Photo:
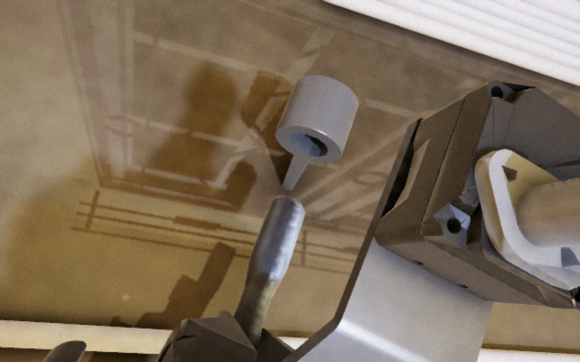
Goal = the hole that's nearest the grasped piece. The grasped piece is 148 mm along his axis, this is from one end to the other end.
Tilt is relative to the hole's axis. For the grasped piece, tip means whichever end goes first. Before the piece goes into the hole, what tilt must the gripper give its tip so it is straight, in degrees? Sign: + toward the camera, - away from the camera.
+11.9°
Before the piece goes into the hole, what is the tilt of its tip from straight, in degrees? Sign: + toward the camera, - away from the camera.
-11.9°
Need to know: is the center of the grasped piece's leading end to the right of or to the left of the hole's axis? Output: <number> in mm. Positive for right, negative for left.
1.5
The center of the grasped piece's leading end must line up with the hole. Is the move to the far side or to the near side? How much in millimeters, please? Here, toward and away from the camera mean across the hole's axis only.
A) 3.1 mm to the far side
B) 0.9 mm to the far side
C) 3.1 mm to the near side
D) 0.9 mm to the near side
A
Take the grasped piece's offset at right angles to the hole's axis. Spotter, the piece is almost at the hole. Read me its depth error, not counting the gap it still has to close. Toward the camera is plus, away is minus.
+3.1 mm
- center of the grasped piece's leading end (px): [289, 204]
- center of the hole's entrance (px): [307, 145]
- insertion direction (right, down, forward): [0.33, -0.87, 0.37]
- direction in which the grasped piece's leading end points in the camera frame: [0.28, -0.79, 0.55]
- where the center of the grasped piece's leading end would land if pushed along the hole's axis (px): [311, 143]
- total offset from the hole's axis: 3.4 mm
